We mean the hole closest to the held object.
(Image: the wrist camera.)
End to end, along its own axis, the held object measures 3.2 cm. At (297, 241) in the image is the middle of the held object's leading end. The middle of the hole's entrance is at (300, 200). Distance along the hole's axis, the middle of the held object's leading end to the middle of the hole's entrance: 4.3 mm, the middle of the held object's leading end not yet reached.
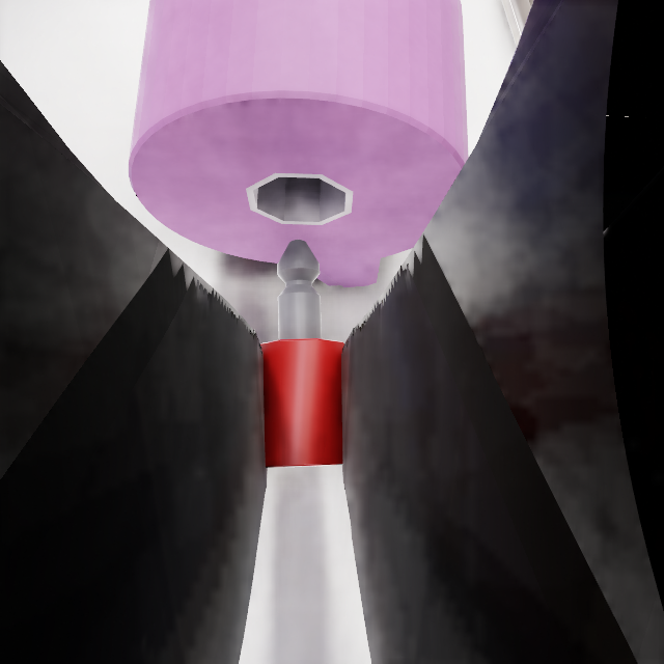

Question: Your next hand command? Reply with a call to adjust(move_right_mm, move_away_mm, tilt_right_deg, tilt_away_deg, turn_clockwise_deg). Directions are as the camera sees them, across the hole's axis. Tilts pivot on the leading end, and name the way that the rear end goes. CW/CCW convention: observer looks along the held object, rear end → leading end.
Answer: adjust(0.1, -3.8, -4, -7, 0)
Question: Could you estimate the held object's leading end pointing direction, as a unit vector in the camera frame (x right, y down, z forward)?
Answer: [-0.03, -0.98, 0.18]
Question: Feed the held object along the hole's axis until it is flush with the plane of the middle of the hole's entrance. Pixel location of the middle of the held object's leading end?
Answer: (298, 213)
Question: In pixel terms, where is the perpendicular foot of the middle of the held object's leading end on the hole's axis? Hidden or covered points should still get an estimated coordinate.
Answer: (299, 229)
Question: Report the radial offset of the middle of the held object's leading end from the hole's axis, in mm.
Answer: 4
